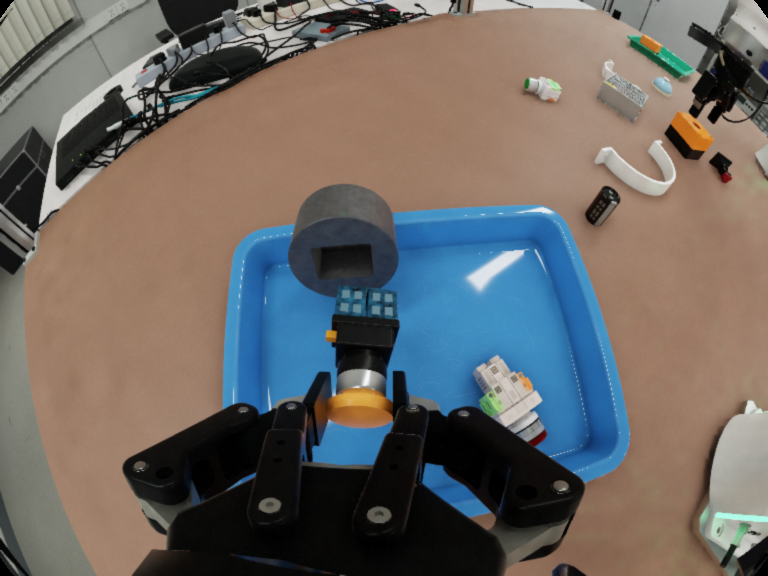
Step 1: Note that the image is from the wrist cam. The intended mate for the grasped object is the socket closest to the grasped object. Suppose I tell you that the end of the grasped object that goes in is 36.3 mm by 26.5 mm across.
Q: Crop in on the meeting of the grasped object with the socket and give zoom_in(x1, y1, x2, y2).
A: zoom_in(250, 200, 540, 490)
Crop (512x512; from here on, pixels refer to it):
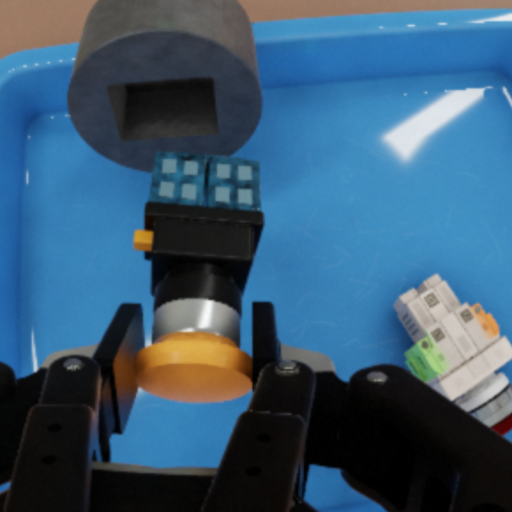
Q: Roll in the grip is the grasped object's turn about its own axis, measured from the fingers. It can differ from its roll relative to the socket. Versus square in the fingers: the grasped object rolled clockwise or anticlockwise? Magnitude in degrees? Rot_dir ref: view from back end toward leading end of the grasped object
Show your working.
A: Across its leading end, its midline runs from [170, 165] to [239, 172]
Square in the fingers, that would run from [170, 169] to [239, 168]
So it's rolled about 9° clockwise
So: clockwise, 9°
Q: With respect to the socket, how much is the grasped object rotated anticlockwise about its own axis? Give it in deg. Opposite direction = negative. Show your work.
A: Across its leading end, its midline runs from [170, 165] to [239, 172]
Matched to the socket, that would run from [171, 169] to [239, 168]
So it's rolled about 10° clockwise
So: -10
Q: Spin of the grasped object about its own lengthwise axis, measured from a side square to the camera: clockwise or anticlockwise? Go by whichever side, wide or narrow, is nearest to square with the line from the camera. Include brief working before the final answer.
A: Across its leading end, its midline runs from [170, 165] to [239, 172]
Square to the camera, that would run from [170, 167] to [239, 171]
So it's rolled about 3° clockwise
So: clockwise
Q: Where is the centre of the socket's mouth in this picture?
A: [164, 110]
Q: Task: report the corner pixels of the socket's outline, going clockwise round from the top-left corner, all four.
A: [105, 85], [213, 76], [218, 134], [120, 141]
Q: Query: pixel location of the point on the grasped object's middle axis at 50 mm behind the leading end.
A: [198, 296]
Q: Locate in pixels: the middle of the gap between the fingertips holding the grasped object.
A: [197, 332]
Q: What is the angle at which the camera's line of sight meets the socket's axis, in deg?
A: 43°
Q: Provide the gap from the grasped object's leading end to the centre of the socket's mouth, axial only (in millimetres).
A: 29.9 mm
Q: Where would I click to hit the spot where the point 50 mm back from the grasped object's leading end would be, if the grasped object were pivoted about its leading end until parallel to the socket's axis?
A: [208, 295]
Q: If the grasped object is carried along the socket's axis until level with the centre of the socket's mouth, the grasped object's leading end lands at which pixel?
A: [203, 110]
